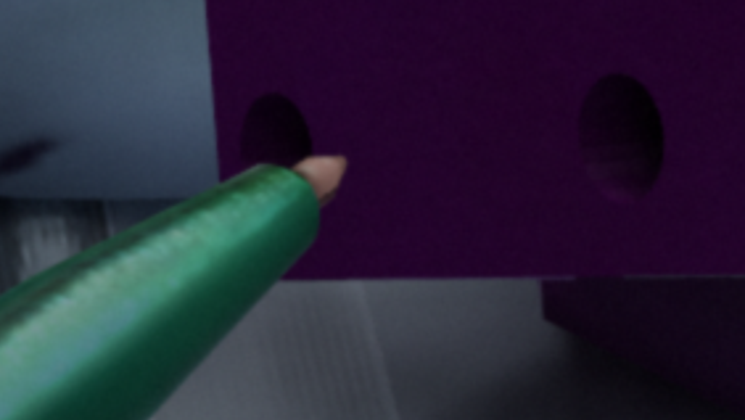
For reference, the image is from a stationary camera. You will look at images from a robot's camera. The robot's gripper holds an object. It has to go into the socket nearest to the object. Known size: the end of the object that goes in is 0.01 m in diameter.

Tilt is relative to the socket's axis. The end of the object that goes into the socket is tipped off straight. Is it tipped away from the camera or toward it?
away
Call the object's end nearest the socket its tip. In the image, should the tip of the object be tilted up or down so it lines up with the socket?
down
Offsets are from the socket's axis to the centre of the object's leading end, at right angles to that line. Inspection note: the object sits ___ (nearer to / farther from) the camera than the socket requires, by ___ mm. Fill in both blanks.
Nearer to, 2.8 mm
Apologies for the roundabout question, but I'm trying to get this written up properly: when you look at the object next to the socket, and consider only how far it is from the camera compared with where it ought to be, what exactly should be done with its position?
Move it farther from the camera
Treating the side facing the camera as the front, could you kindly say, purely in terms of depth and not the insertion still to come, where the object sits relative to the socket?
In front of it
